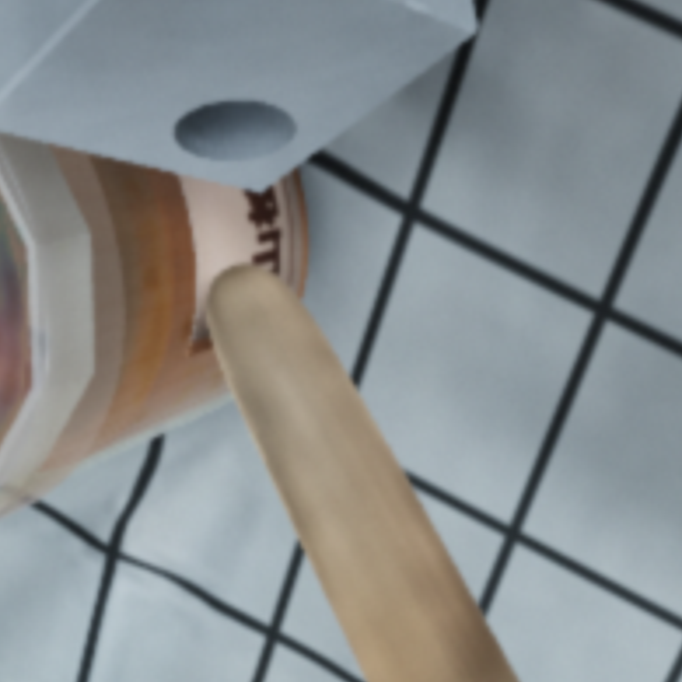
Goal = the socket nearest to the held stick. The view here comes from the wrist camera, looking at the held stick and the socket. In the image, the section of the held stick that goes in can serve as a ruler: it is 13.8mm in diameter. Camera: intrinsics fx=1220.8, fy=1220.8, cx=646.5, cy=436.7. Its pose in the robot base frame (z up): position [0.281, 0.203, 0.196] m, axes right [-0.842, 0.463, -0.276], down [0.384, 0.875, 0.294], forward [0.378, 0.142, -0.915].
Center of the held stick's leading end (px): (235, 278)
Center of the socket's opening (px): (235, 131)
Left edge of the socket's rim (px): (173, 136)
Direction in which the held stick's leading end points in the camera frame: [-0.50, -0.83, 0.25]
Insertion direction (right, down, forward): [-0.22, -0.95, 0.23]
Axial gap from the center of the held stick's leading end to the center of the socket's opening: 18.7 mm
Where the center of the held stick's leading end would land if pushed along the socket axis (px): (214, 142)
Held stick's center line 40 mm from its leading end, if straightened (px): (284, 597)
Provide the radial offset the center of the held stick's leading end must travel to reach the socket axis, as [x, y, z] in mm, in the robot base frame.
[-3.5, 0.4, 0.0]
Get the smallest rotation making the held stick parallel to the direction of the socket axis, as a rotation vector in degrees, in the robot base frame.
[5, 7, -15]
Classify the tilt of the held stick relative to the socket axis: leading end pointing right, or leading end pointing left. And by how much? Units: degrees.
Left, 16°
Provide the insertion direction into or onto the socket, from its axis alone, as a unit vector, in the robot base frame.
[-0.09, -0.90, -0.43]
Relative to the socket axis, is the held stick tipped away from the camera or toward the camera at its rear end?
Toward
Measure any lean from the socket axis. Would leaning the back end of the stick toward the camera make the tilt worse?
Yes
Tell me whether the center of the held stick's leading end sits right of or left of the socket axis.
Left
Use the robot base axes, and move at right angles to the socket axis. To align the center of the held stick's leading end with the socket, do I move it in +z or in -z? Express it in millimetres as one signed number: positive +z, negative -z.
0.0
